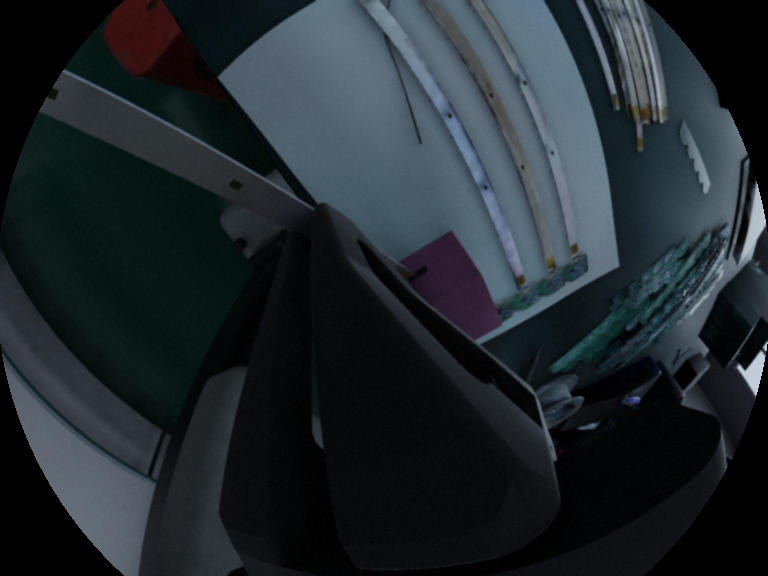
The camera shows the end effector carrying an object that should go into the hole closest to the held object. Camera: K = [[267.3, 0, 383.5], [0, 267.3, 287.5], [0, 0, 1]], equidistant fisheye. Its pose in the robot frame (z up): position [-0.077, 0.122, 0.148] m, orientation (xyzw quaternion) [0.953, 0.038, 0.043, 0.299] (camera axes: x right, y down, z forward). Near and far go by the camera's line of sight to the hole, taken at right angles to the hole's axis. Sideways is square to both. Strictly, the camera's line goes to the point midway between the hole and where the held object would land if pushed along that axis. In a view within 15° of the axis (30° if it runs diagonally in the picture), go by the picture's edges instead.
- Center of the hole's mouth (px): [416, 274]
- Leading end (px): [407, 279]
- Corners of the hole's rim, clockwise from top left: [405, 277], [425, 265], [428, 271], [407, 283]
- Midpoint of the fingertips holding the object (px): [319, 224]
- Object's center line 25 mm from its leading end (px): [382, 264]
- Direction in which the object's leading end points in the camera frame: [0.49, 0.21, 0.85]
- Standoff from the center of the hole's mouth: 3.0 mm
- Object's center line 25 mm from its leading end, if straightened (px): [380, 247]
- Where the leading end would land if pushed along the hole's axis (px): [410, 282]

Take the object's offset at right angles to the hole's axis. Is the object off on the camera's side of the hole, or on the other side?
the camera's side

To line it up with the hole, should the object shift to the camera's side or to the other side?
the other side

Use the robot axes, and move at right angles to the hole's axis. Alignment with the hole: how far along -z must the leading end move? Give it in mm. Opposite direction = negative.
2.8

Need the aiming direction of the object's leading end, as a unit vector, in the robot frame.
[0.58, -0.61, -0.54]

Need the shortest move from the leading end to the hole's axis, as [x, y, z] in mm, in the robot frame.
[3.1, 3.3, -2.8]

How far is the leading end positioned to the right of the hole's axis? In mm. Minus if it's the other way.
-5.1

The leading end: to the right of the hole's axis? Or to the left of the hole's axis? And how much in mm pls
5.1 mm left

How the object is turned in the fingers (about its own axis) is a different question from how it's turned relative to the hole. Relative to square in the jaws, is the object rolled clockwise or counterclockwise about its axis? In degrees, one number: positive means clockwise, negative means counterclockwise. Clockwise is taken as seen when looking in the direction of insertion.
-2

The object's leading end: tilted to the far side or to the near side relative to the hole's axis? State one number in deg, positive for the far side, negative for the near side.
19

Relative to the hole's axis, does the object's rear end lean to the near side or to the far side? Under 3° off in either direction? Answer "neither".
Near side
